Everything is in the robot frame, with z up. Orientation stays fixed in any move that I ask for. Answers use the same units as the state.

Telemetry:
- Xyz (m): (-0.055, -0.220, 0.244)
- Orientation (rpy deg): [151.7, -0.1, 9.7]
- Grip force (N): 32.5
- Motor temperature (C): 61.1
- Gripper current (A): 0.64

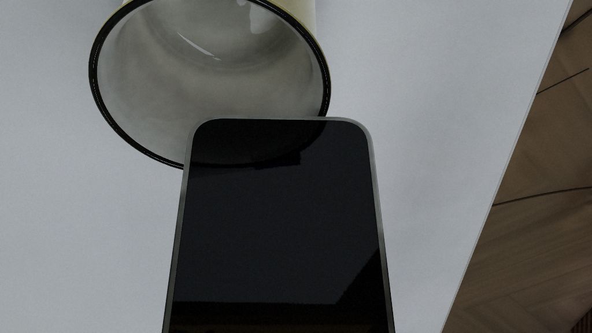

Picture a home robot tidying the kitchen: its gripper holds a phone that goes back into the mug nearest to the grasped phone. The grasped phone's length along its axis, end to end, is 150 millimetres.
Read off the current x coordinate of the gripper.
-0.055 m

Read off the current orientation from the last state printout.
[151.7, -0.1, 9.7]
